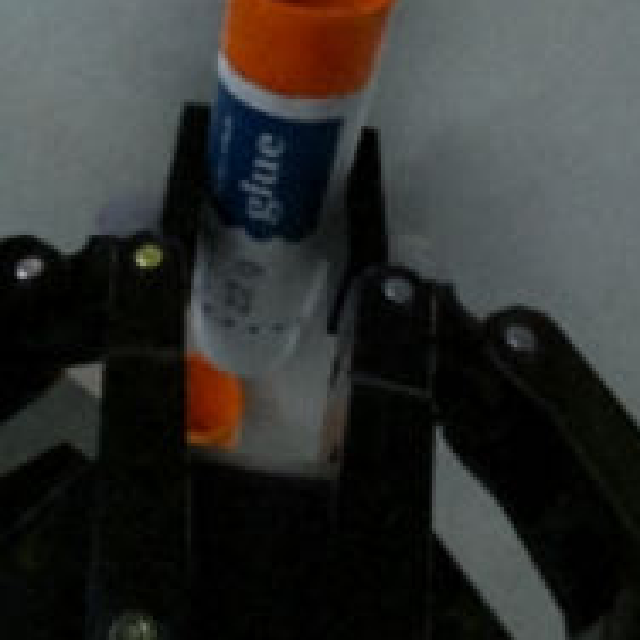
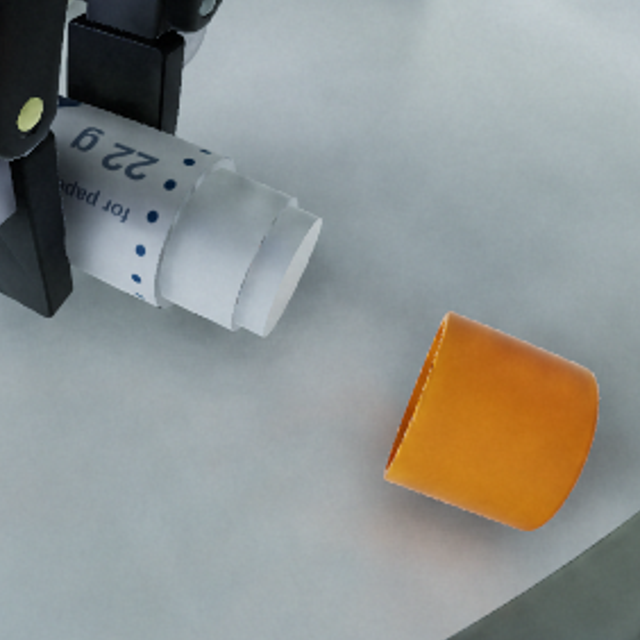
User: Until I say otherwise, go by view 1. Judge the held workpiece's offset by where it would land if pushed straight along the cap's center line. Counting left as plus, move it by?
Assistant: 10 mm
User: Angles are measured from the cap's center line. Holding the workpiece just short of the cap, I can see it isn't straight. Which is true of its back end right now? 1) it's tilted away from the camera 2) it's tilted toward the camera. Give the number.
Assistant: 2
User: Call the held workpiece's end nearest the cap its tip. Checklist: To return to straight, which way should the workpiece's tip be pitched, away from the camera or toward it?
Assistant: The tip should be pitched 8.3° toward the camera.
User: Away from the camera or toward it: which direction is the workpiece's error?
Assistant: Toward the camera.
